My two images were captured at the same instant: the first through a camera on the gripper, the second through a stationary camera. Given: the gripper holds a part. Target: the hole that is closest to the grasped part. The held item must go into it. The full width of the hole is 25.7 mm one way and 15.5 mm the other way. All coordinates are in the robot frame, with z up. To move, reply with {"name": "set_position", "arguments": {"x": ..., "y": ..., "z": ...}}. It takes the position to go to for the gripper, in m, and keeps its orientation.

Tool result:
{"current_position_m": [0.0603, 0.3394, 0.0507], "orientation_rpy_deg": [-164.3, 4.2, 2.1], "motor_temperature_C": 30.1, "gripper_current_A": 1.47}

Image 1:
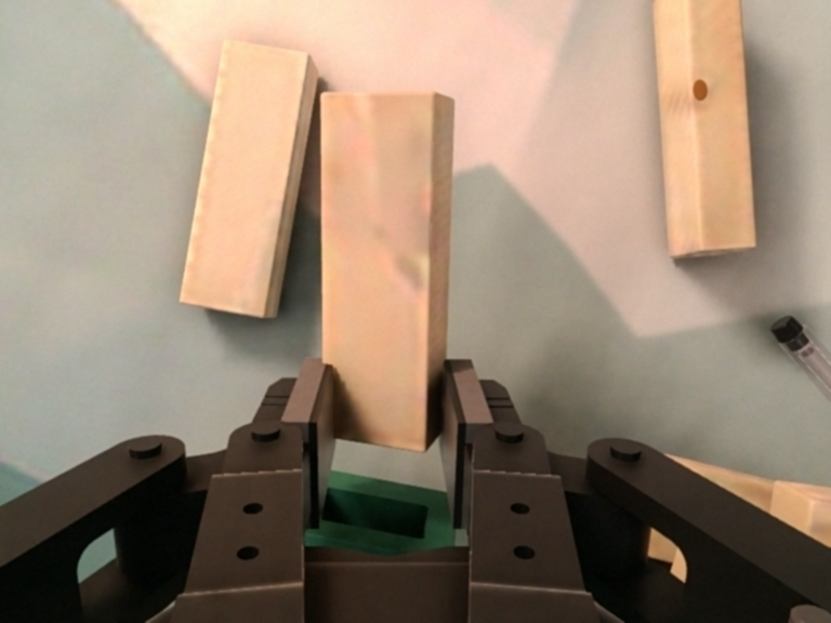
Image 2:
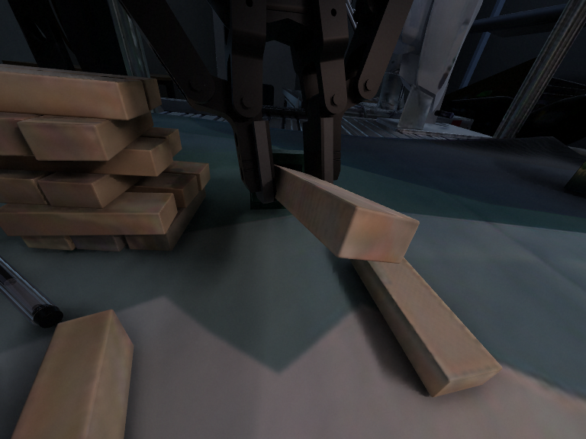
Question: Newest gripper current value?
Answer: 1.47 A

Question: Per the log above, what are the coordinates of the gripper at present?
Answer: [0.0603, 0.3394, 0.0507]

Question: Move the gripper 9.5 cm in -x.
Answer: {"name": "set_position", "arguments": {"x": -0.0347, "y": 0.3394, "z": 0.0507}}
